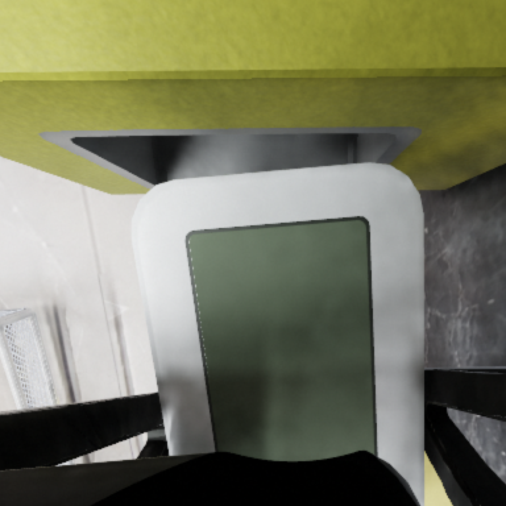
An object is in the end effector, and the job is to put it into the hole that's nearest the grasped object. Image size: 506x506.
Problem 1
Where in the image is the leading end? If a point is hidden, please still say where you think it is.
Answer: (277, 194)
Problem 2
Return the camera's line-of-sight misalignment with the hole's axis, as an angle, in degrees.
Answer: 74
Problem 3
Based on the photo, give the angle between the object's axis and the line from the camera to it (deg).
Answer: 74
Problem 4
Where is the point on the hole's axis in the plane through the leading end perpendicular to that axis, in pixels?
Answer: (250, 193)
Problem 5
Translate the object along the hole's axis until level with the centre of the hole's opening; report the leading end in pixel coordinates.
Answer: (276, 169)
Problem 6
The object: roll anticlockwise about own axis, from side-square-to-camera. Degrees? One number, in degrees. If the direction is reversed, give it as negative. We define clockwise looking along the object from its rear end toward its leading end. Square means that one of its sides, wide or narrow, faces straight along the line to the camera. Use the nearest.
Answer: 2
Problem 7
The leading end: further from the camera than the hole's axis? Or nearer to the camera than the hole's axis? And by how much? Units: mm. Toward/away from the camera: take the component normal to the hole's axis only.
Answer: 1.0 mm further
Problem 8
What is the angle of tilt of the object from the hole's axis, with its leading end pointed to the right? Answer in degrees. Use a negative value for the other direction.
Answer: -3
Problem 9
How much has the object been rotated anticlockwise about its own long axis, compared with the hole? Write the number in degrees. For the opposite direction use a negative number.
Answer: 0
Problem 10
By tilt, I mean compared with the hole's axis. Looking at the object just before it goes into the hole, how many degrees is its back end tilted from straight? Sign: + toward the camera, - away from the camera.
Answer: +5°
